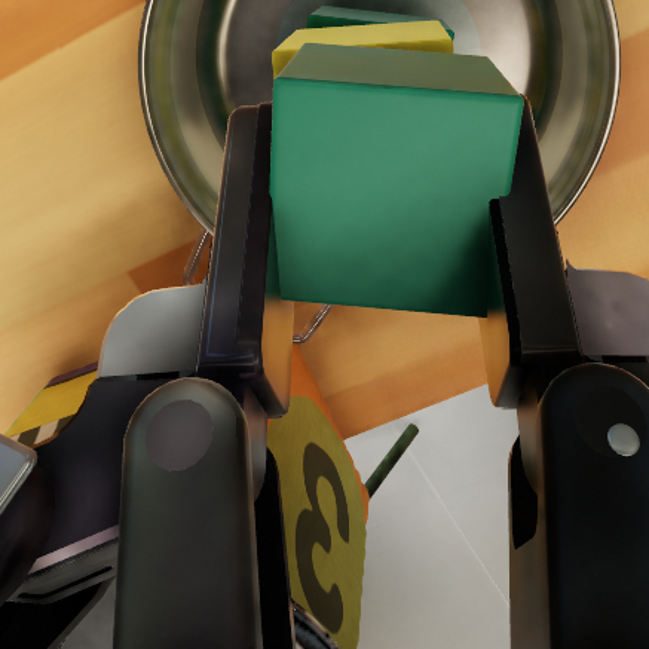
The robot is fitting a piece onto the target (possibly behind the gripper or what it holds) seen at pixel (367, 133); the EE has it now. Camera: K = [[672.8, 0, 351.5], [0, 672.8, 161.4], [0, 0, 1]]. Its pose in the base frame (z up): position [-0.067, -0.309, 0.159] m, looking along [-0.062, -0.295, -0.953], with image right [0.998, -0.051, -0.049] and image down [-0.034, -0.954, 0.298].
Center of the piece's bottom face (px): [387, 138]
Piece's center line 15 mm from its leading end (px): [387, 167]
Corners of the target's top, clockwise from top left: [269, 50], [454, 37], [459, 212], [287, 220]
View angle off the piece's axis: 16 degrees
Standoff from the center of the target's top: 1.2 mm
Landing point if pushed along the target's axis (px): [387, 136]
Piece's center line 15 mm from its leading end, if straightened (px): [388, 166]
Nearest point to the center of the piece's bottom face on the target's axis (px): [367, 135]
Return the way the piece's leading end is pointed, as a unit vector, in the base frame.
[0.00, 0.01, -1.00]
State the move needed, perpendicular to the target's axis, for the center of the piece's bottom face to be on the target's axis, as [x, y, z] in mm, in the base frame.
[-3.4, 0.5, 0.0]
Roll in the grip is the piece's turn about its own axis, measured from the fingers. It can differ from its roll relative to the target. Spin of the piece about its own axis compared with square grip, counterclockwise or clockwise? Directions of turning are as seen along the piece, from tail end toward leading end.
Clockwise
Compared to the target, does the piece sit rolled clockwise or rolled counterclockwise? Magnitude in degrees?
Clockwise, 8 degrees
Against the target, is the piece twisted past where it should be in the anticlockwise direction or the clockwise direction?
clockwise
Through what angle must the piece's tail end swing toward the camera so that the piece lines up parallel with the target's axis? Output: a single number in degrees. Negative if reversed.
1
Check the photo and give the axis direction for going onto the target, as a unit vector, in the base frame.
[0.00, 0.00, -1.00]
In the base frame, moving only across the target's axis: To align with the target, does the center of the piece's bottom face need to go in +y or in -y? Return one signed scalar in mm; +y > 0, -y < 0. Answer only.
0.5
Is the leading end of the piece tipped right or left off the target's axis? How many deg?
0 degrees
